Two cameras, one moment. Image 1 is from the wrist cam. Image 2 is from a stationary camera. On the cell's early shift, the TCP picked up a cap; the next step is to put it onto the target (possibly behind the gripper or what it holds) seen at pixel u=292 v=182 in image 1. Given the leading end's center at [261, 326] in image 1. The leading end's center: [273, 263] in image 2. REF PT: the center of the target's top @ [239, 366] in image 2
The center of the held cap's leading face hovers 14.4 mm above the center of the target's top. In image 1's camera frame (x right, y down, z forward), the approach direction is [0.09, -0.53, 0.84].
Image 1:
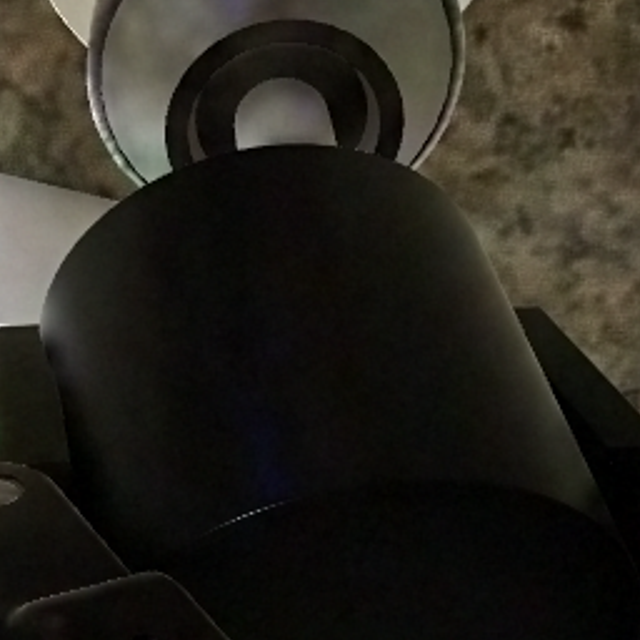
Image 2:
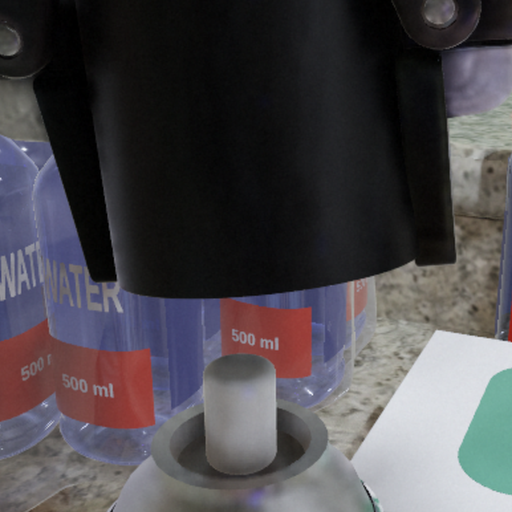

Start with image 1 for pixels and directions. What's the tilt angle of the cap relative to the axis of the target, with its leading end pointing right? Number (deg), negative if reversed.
-6
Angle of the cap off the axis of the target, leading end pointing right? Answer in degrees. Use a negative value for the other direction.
-6
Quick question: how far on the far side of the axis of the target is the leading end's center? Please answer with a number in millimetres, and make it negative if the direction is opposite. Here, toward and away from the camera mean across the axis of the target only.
10.1
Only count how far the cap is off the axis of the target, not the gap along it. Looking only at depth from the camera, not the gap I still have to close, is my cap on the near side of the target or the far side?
It's on the far side.
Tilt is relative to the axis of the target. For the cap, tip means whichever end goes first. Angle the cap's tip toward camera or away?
away
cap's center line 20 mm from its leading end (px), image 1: [297, 456]
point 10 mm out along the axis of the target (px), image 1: [299, 224]
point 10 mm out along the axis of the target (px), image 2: [237, 311]
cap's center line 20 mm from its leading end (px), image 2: [260, 147]
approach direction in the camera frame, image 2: [-0.05, 0.94, 0.35]
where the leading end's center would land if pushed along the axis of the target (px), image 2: [274, 339]
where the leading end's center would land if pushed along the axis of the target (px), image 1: [253, 261]
